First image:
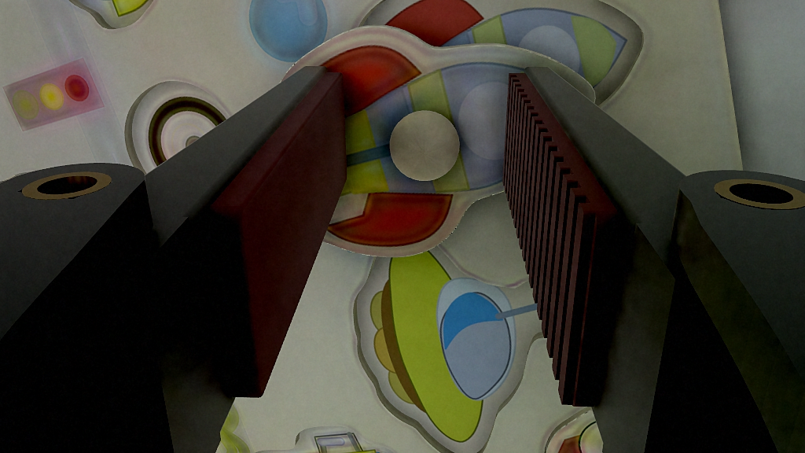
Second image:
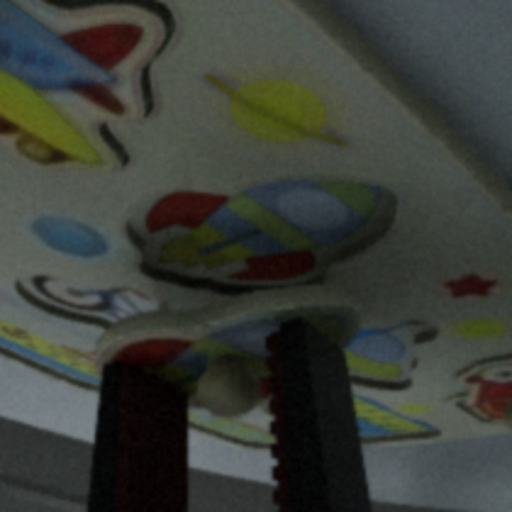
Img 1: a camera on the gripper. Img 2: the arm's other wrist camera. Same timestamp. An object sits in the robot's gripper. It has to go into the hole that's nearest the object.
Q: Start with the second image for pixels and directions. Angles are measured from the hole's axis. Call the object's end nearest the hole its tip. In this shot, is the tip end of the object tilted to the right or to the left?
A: It's tilted to the left.
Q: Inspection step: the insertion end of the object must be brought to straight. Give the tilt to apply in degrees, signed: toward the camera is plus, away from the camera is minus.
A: 6.1°
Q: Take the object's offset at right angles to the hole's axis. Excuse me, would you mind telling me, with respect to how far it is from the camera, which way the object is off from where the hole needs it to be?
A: Too far from the camera
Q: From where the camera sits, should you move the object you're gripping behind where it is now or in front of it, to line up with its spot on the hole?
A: In front
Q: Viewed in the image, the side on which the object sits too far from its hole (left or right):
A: Left
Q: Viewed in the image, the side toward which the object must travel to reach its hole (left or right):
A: Right
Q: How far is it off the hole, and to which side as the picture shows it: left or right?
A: 2.6 mm to the left
